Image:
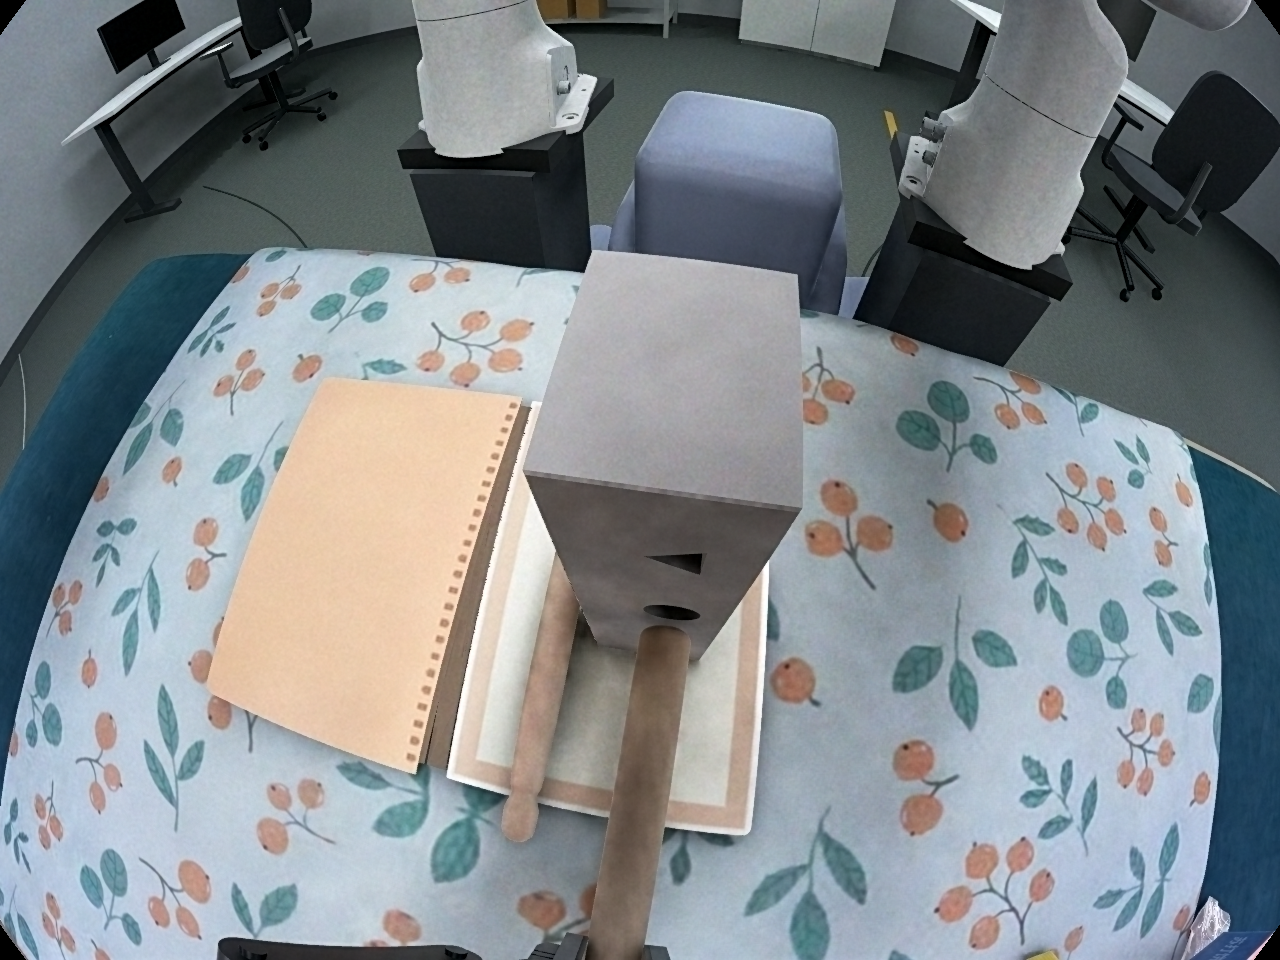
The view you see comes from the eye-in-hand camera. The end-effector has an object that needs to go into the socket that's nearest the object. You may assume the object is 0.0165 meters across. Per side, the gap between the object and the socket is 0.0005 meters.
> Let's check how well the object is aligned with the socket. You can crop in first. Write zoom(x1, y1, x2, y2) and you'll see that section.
zoom(570, 550, 810, 790)
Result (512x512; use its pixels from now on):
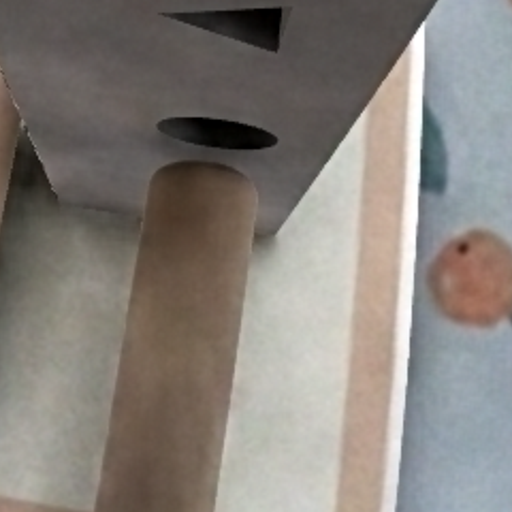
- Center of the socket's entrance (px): [217, 134]
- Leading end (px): [206, 165]
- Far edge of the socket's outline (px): [215, 147]
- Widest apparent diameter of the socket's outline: 123 px
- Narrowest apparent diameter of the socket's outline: 28 px
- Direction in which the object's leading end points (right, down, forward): [0.15, -0.84, 0.53]
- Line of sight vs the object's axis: 73 degrees
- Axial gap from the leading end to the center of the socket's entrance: 2.6 mm
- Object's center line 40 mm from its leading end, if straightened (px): [166, 426]
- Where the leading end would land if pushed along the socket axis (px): [208, 148]
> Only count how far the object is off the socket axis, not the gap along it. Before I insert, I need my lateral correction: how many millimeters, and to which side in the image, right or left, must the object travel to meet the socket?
0.9 mm, right
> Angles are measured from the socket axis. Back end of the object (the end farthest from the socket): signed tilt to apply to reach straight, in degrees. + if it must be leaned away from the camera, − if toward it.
5°
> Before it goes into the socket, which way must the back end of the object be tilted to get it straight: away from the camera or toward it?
The back end must be tilted 5° away from the camera.
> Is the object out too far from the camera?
Yes
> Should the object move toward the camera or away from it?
toward
